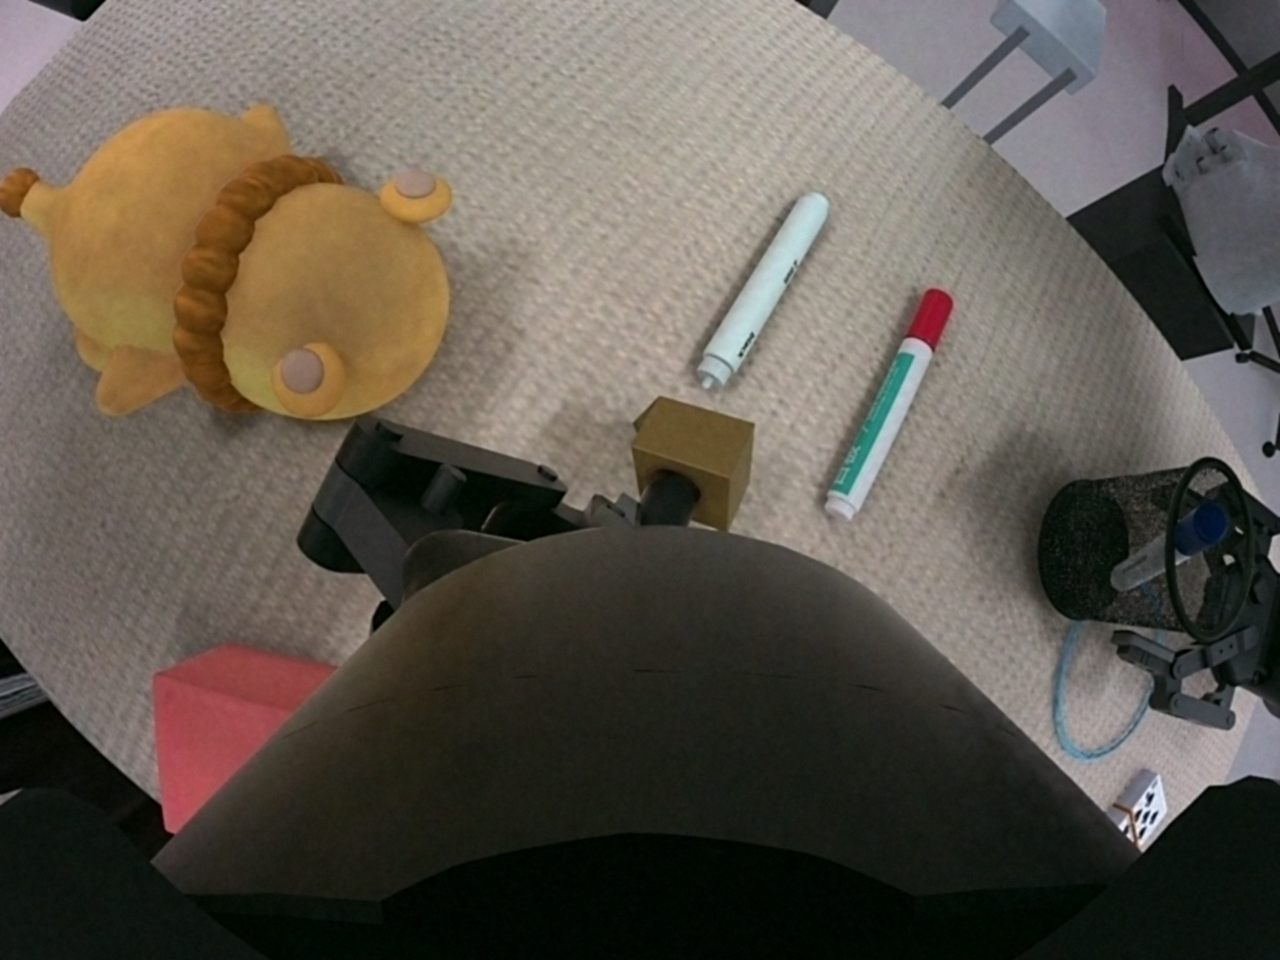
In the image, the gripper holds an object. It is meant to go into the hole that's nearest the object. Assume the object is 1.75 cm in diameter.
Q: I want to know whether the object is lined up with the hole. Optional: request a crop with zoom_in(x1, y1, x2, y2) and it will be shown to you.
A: zoom_in(630, 440, 750, 560)
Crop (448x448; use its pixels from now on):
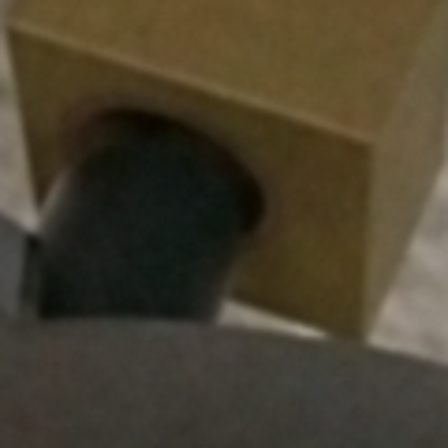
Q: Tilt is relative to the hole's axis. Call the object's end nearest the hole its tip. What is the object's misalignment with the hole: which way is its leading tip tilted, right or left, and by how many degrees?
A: Left, 3 degrees
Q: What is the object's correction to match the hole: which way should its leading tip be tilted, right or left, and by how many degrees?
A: Right, 3 degrees
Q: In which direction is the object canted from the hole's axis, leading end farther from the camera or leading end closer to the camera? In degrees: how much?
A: 27 degrees farther
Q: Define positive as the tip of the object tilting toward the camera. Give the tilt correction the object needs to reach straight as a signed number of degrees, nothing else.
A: 27
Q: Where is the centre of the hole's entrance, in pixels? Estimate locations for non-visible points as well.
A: (169, 174)
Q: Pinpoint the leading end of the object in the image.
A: (147, 220)
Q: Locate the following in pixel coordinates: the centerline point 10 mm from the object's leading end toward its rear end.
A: (122, 282)
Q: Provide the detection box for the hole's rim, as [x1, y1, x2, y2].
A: [76, 107, 265, 237]
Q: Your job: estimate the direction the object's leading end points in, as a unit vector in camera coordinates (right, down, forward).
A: [0.26, -0.50, 0.83]
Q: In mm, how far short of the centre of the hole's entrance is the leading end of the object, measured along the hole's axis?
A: 5.0 mm
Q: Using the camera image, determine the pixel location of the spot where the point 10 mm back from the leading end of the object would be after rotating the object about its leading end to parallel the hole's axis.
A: (101, 311)
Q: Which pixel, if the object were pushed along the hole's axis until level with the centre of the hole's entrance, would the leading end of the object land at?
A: (170, 176)
